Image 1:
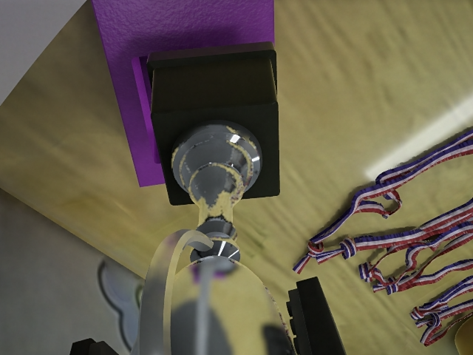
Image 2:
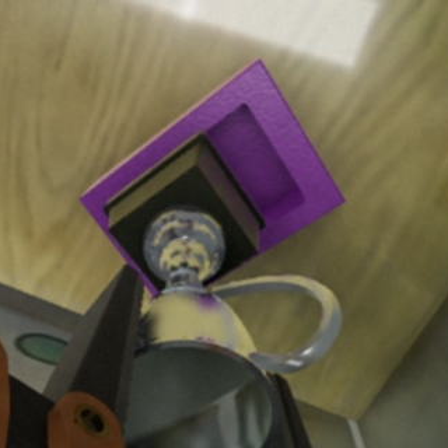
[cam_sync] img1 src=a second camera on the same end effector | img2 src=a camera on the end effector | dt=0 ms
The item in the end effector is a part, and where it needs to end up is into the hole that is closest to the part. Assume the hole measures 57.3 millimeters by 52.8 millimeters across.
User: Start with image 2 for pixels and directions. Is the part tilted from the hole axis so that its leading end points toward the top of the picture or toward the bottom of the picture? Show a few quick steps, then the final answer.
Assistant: Leading end at x=184, y=211
50 mm back along its center line: x=182, y=257
If it were straight, that would be at x=173, y=248
The difference has a component of 9.4 px toward the bottom of the picture
At about 2.71 px/mm, that's 9.4 / 2.71 = 3.5 mm
Its rear end leans asin(3.5 / 50) = 4° that way, so its leading end points toward the top of the picture
=> Up
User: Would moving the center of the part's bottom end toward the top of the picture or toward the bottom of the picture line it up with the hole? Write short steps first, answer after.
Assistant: Leading end at x=184, y=211, hole at x=222, y=190
Gap along the axis ≈ 27.5 mm
Pushed straight in, it lands at x=188, y=196
Its miss has a component of 7.6 px toward the bottom of the picture
Scale that way ≈ 2.14 px/mm
Offset = 7.6 / 2.14 = 3.6 mm
=> Up
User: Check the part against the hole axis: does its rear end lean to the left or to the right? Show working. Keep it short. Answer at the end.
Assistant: Leading end at x=184, y=211
50 mm back along its center line: x=182, y=257
If it were straight, that would be at x=173, y=248
The difference has a component of 9.1 px to the right
At about 2.83 px/mm, that's 9.1 / 2.83 = 3.2 mm
Its rear end leans asin(3.2 / 50) = 4° that way, so its leading end points to the left
=> Right
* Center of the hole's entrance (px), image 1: x=199, y=107
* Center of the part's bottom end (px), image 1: x=217, y=107
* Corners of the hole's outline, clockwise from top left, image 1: x=130, y=57, x=251, y=42, x=256, y=149, x=154, y=164
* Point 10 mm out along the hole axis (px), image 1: x=201, y=118
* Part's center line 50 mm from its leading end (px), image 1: x=221, y=186
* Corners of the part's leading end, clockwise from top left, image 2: x=103, y=203, x=202, y=127, x=265, y=219, x=168, y=283
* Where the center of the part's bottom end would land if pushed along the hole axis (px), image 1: x=210, y=77
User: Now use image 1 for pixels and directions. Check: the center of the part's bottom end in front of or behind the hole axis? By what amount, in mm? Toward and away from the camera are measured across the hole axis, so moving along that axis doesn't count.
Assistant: In front, 14.2 mm
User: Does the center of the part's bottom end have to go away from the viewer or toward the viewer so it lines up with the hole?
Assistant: Away
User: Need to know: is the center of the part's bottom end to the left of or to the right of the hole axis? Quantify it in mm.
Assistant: Right, 7.8 mm
